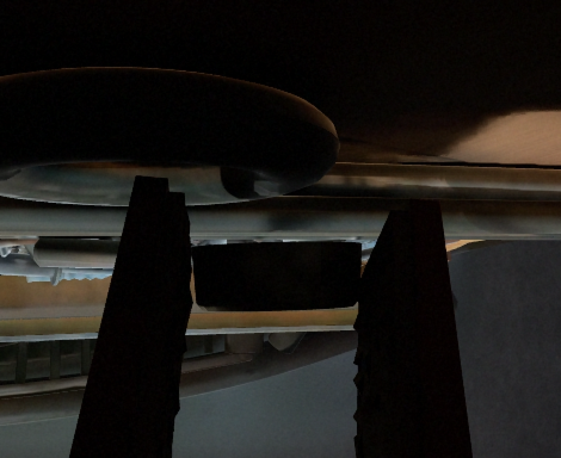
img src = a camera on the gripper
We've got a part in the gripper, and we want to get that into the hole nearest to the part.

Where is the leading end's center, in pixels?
(276, 246)

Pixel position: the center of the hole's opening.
(141, 186)

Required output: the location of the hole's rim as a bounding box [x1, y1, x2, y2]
[4, 164, 268, 202]

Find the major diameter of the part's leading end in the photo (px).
171 px

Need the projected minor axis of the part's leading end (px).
8 px

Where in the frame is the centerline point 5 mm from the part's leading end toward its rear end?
(277, 283)

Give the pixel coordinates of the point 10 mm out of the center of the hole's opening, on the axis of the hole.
(141, 263)

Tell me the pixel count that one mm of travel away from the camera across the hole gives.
1.3

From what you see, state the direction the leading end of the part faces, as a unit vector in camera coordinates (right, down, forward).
[-0.03, -1.00, 0.07]

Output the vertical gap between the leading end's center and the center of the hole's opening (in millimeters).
8 mm

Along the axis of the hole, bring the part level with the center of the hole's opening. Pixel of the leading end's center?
(275, 188)

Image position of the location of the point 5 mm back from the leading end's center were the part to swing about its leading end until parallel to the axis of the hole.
(277, 283)

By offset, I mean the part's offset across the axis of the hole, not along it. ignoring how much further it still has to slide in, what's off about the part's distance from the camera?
it's too far

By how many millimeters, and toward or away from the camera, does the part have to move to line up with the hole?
2 mm toward the camera.

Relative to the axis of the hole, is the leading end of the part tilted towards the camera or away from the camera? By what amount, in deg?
towards, 1 degree

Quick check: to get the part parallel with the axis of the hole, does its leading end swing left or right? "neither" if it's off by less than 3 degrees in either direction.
neither
